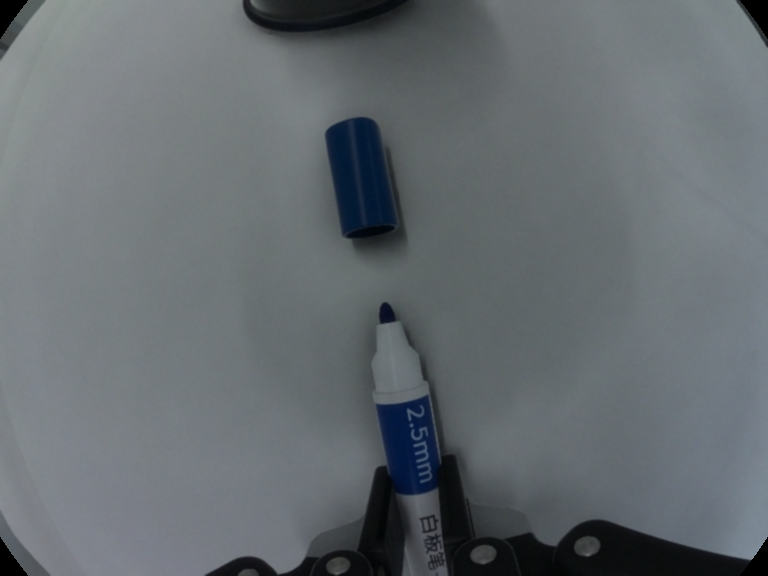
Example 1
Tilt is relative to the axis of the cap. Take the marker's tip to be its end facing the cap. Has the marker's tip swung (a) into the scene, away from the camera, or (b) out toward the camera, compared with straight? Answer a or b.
a

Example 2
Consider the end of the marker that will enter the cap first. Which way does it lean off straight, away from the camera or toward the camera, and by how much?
Away from the camera, 7°
